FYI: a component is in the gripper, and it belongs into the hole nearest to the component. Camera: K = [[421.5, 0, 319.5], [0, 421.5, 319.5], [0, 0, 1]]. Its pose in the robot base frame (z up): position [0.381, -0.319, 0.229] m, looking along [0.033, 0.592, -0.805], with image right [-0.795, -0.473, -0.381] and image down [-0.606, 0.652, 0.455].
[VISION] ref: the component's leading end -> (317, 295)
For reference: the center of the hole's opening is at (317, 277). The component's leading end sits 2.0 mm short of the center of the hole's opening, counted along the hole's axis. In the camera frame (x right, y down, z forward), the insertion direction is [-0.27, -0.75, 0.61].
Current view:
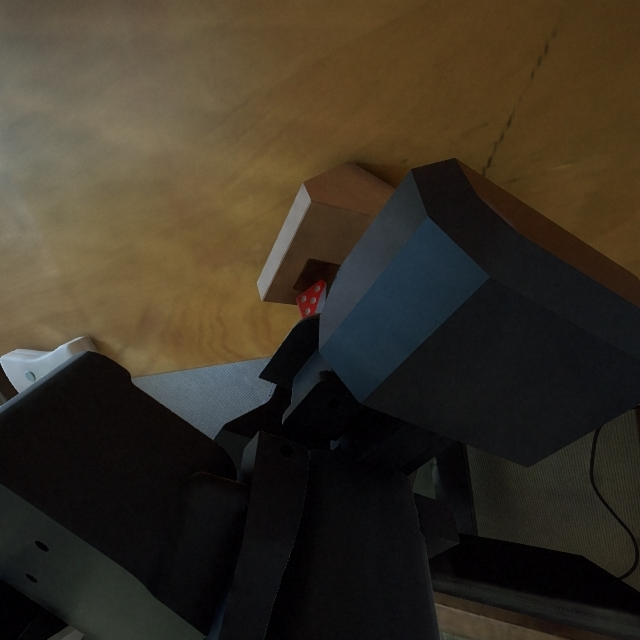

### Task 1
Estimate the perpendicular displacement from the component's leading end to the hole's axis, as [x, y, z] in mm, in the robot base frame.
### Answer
[3.1, -8.8, 2.9]
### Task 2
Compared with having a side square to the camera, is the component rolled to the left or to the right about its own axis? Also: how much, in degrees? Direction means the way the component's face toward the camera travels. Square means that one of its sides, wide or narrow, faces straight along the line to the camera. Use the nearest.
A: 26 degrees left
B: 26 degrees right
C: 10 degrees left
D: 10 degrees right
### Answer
A
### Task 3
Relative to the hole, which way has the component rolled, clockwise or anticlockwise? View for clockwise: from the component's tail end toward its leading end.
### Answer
clockwise
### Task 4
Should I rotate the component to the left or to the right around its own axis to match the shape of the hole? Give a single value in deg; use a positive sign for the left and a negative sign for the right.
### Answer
26
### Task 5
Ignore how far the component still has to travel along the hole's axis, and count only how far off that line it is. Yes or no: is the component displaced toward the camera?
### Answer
No
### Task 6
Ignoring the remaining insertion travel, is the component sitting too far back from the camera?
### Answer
Yes.
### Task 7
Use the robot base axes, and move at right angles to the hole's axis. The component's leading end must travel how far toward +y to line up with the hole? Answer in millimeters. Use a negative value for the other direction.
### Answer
-9
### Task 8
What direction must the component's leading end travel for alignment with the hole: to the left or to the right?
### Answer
right
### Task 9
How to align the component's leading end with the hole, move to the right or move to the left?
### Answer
right
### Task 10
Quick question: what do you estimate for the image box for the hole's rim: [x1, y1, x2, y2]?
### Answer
[291, 258, 344, 294]
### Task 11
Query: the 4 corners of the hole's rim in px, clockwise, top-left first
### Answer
(308, 258), (344, 264), (325, 294), (291, 290)
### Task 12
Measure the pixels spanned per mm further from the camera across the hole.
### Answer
1.6
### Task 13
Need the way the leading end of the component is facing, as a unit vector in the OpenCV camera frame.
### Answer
[-0.24, -0.74, 0.63]
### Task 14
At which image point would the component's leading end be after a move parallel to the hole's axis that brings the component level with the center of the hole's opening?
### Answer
(316, 292)
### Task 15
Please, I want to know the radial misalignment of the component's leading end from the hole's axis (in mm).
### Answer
10 mm
